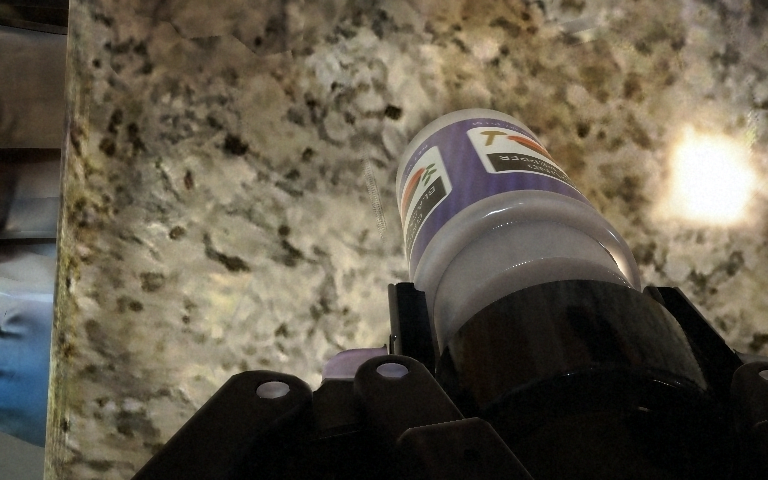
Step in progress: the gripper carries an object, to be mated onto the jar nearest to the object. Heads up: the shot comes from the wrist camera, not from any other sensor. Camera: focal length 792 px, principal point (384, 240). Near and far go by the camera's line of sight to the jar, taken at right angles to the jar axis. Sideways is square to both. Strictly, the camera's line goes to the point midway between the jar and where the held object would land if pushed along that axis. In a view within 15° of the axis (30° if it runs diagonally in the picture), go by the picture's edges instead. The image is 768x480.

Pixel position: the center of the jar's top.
(548, 355)
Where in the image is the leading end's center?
(561, 382)
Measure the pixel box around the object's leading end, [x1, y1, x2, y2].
[434, 278, 690, 469]
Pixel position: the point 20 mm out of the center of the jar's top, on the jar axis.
(576, 417)
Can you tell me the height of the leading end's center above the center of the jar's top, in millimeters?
6.2
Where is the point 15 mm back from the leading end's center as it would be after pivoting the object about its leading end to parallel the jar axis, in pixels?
(583, 432)
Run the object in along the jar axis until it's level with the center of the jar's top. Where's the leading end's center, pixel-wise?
(553, 364)
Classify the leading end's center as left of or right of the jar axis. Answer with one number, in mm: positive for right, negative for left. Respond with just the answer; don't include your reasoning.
0.0
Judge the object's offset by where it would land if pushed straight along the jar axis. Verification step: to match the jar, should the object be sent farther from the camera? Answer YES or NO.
NO
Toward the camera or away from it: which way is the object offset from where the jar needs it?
Away
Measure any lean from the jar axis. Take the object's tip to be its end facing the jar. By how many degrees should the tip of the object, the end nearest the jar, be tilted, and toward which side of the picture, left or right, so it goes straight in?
5.5° to the left
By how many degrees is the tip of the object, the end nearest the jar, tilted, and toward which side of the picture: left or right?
5.5° to the right
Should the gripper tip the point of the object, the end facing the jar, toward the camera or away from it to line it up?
Away from it
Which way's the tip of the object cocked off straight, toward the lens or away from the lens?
Toward
